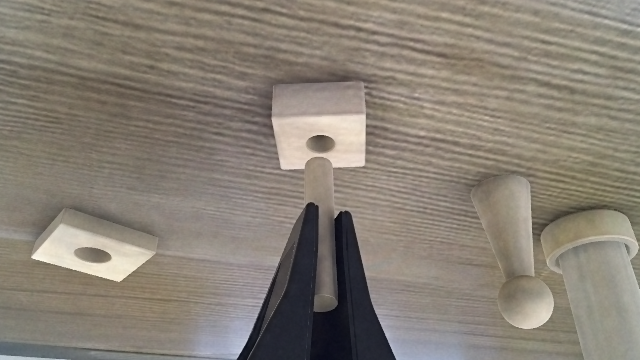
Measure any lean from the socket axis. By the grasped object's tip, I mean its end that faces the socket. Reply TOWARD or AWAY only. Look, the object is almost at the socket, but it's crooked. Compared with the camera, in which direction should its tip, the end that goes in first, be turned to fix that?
TOWARD
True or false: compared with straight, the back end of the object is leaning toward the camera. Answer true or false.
true
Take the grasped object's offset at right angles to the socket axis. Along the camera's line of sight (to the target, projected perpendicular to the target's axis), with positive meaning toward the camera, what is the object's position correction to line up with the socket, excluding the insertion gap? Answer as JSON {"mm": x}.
{"mm": -7}
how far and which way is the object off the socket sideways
1 mm left
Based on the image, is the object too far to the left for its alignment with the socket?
Yes
